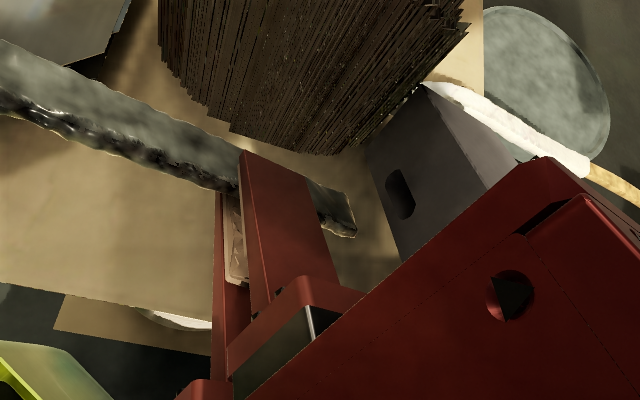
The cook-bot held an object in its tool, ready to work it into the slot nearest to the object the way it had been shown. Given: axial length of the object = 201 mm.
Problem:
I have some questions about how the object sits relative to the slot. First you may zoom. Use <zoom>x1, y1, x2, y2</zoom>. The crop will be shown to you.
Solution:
<zoom>130, 40, 480, 390</zoom>
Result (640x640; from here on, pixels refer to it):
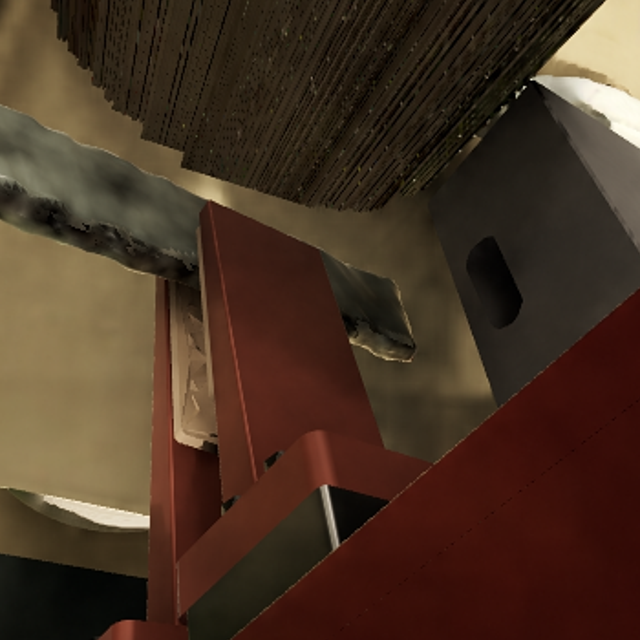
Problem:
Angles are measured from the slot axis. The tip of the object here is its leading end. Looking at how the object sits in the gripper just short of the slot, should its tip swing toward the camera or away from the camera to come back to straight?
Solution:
Its tip should swing 5° toward the camera.
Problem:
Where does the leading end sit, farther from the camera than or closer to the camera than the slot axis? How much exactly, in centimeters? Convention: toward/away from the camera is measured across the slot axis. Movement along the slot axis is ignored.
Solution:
1.64 cm farther
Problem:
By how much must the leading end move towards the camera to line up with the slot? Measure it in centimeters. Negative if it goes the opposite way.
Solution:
1.64
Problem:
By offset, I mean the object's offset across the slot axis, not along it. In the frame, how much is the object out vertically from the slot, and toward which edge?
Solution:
15.0 mm, toward the bottom edge
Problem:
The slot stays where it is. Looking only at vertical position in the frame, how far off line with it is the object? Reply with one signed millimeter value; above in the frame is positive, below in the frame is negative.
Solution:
-15.0 mm
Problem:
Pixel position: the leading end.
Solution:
(402, 323)
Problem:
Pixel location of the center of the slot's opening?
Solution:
(492, 282)
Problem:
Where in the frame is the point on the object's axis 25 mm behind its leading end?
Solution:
(307, 284)
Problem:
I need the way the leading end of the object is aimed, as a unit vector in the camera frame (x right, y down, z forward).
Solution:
[0.78, 0.33, 0.53]
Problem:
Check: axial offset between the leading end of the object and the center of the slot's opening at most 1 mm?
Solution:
no
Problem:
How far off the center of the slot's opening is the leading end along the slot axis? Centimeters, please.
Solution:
0.49 cm
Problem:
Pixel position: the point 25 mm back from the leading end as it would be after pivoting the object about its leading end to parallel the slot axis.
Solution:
(302, 283)
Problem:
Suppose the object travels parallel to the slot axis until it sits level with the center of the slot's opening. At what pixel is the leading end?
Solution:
(420, 331)
